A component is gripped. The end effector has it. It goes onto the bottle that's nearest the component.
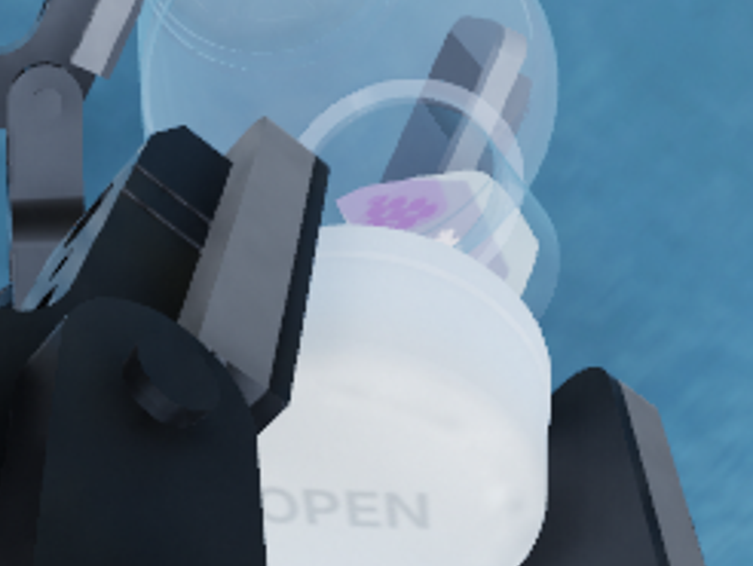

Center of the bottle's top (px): [406, 202]
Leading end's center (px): [366, 375]
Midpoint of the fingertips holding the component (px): [391, 373]
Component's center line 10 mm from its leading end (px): [352, 449]
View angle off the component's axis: 41°
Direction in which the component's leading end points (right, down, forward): [0.10, -0.36, 0.93]
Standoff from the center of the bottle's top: 35 mm
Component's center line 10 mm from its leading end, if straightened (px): [390, 440]
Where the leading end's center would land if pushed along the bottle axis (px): [306, 204]
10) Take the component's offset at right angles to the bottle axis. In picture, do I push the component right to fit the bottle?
Yes
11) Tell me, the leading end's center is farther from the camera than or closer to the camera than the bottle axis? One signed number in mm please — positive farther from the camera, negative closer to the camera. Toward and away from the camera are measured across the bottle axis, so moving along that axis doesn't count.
-5
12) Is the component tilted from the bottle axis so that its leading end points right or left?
Right
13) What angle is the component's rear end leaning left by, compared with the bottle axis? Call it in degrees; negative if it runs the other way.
19
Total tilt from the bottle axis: 19°
